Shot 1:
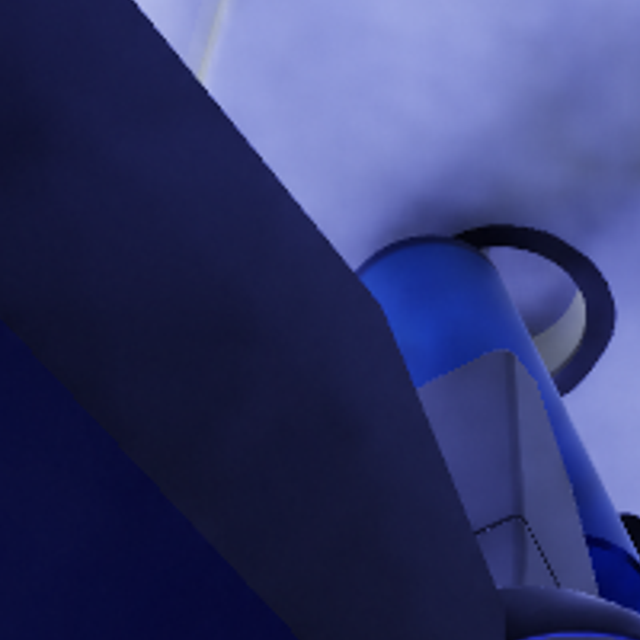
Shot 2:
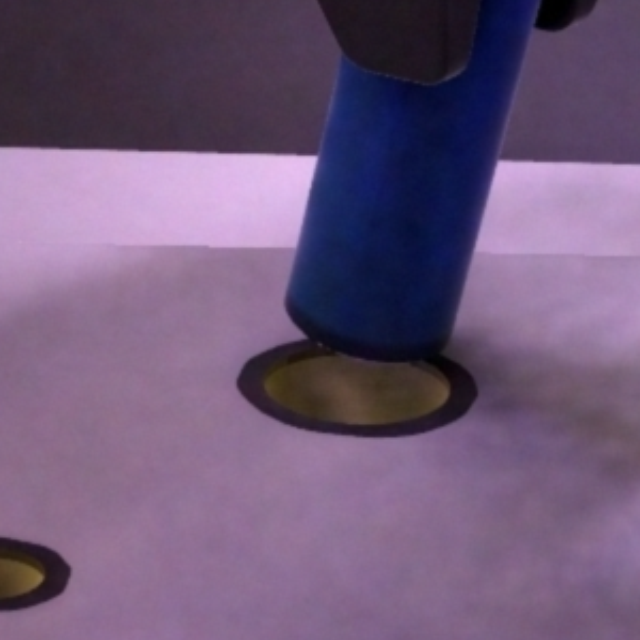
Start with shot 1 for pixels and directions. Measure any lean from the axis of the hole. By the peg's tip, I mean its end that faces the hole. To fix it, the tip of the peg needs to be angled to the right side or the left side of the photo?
It needs to be angled to the right side.
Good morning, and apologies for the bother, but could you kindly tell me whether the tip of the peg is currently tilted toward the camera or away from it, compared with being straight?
Away
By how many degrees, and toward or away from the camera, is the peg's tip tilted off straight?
6 degrees, away from the camera.
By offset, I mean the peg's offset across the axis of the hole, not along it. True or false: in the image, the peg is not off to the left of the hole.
False
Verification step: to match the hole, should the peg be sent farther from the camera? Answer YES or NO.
YES
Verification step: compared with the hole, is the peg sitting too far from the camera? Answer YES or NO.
NO
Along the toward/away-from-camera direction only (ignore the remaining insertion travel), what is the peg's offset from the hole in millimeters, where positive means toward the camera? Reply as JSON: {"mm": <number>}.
{"mm": 4}
